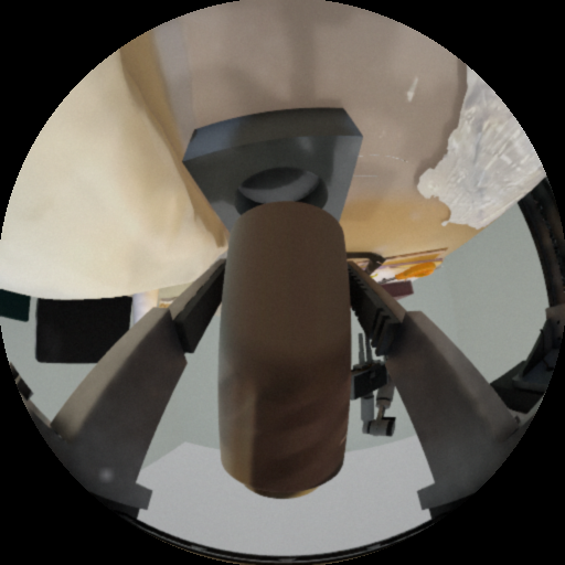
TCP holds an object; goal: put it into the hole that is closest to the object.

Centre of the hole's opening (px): (281, 201)
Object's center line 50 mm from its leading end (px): (285, 345)
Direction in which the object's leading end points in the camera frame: [0.02, -0.91, 0.41]
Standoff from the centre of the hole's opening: 32.3 mm
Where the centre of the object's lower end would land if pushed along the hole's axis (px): (281, 192)
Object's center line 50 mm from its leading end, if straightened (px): (298, 345)
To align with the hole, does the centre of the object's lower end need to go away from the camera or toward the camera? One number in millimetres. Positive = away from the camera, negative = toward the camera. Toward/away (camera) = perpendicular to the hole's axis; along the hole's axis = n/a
8.7
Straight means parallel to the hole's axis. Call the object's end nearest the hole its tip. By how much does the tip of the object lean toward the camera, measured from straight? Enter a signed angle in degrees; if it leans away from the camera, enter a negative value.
-10°
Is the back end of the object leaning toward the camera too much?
Yes
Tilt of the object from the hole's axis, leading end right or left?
Right
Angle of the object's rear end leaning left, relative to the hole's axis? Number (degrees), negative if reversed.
6
